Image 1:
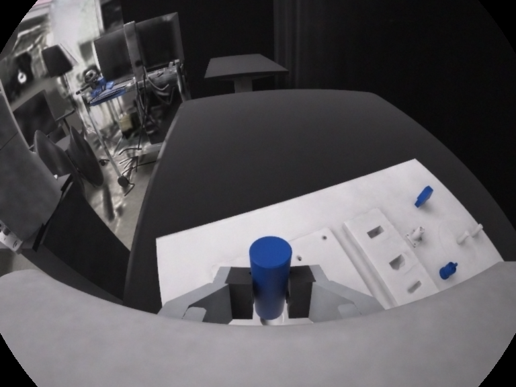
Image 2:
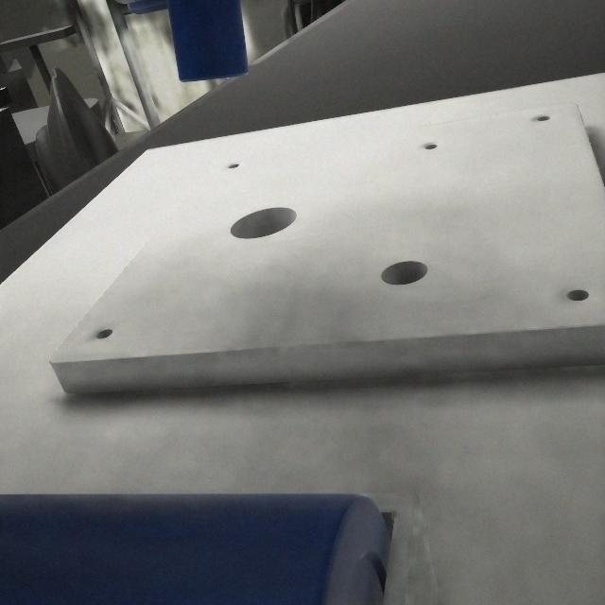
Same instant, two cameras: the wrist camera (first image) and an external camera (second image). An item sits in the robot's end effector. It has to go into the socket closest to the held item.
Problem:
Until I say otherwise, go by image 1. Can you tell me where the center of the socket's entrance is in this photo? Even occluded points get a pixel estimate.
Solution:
[272, 317]
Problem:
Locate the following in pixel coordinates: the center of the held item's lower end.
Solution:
[269, 307]
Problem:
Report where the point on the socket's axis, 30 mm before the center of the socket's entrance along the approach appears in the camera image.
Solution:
[273, 309]
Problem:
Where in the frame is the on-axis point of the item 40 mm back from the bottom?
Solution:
[270, 265]
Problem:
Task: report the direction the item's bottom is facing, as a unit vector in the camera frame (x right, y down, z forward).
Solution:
[0.03, 0.84, 0.54]
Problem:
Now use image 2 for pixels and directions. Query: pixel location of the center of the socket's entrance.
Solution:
[263, 222]
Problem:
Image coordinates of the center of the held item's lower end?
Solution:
[214, 78]
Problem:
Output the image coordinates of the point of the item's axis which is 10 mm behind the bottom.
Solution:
[208, 30]
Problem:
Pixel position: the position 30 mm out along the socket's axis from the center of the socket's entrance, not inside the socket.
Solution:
[229, 102]
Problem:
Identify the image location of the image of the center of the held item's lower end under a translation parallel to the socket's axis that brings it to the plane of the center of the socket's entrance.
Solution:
[256, 221]
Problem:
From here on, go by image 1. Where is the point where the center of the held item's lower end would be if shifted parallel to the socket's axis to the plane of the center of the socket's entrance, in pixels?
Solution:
[268, 317]
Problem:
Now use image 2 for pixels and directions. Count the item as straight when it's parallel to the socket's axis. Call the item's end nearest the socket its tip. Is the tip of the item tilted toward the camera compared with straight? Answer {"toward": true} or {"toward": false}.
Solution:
{"toward": true}
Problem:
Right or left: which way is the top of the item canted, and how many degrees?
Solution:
Right, 9 degrees
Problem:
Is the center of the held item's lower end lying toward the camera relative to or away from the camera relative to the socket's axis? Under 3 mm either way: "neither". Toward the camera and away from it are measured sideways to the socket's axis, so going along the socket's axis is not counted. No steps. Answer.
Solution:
neither
